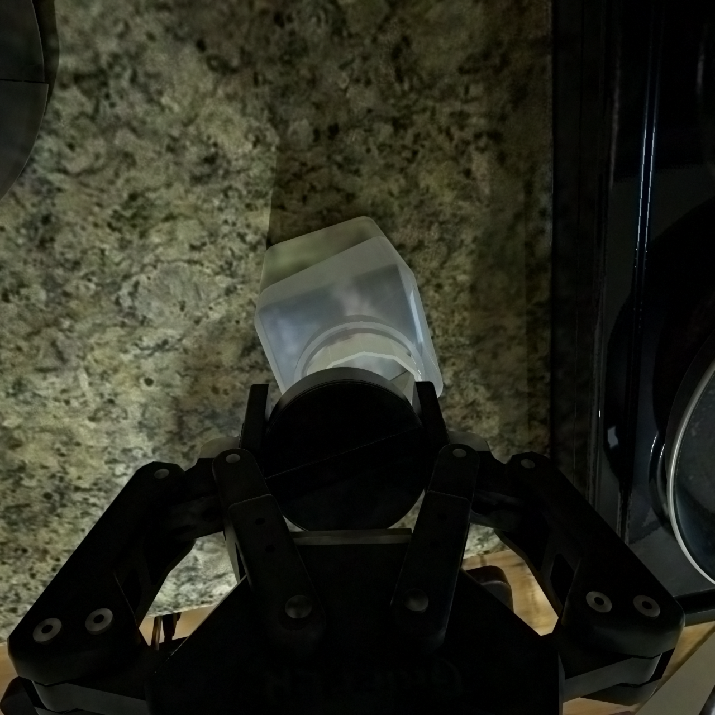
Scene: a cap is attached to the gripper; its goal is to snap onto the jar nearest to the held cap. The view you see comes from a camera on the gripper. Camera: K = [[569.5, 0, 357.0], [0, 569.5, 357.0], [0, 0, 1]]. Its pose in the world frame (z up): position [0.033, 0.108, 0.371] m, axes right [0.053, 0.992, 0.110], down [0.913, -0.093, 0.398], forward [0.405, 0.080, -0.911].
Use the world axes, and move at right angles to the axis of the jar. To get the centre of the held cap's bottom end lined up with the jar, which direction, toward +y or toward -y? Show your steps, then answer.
Move to the right ≈ 10.7 mm, along [-0.13, 0.99, 0.00]
Move further from the camera ≈ 0.4 mm, along [0.99, 0.13, 0.00]
y: 10.7 × 0.99 + 0.4 × 0.13 = 10.6 mm
So: +y

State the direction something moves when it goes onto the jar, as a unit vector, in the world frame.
[0.00, 0.00, -1.00]

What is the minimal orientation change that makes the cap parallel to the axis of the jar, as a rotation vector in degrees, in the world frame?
[-1, 10, 0]

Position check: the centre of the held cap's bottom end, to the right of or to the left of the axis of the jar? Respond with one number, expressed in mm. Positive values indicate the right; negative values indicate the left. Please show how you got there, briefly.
Leading end at [343, 440], jar at [366, 409]
Gap along the axis ≈ 18.6 mm
Pushed straight on, it lands at [338, 414]
Its miss has a component of 28.7 px to the left
Scale that way ≈ 2.67 px/mm
Offset = 28.7 / 2.67 = 10.7 mm
So: -10.7

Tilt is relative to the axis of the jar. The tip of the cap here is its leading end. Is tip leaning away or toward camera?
away

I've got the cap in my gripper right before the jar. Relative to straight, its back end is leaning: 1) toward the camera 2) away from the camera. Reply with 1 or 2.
1

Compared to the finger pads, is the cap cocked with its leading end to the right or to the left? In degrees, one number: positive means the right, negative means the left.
-2

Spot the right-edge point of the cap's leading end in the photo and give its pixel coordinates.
[418, 424]

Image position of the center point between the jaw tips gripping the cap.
[342, 401]

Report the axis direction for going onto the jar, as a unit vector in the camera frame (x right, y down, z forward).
[-0.11, -0.40, 0.91]

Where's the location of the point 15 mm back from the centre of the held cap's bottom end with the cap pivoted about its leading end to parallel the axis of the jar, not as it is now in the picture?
[347, 465]

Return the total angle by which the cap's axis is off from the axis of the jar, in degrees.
10
